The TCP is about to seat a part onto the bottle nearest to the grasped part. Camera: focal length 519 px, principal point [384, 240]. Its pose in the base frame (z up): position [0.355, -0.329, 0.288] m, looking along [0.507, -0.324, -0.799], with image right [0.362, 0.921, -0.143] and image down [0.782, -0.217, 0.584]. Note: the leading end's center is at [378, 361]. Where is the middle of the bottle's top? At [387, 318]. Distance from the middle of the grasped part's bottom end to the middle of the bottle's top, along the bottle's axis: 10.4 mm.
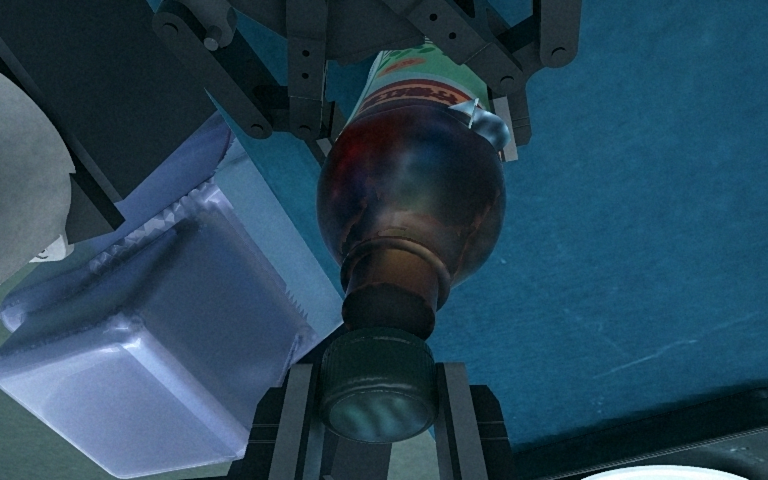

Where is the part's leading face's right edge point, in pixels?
[433, 364]
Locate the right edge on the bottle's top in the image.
[434, 327]
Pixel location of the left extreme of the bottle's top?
[341, 308]
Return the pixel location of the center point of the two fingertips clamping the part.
[378, 407]
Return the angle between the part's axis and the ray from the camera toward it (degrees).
55 degrees
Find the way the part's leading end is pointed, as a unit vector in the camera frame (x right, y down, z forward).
[-0.01, -0.67, 0.74]
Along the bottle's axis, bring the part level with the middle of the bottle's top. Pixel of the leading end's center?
[384, 332]
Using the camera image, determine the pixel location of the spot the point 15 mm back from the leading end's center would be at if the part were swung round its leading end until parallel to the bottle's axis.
[368, 410]
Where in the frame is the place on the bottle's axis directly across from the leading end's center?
[382, 347]
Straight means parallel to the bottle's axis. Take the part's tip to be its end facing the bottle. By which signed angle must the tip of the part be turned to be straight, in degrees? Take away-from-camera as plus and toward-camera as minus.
+4°
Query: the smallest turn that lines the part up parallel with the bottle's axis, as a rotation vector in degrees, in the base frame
[6, -9, 0]
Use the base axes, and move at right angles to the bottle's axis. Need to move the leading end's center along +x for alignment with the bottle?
no
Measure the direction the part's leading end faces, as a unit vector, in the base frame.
[-0.15, -0.11, -0.98]
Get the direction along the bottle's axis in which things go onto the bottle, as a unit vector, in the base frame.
[0.00, 0.00, -1.00]
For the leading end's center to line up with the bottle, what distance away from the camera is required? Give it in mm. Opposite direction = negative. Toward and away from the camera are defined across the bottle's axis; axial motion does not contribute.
-5.6
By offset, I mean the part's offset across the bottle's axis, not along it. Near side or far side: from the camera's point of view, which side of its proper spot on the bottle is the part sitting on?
Far side
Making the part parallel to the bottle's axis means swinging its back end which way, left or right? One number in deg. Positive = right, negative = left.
-10
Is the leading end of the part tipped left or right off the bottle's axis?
left
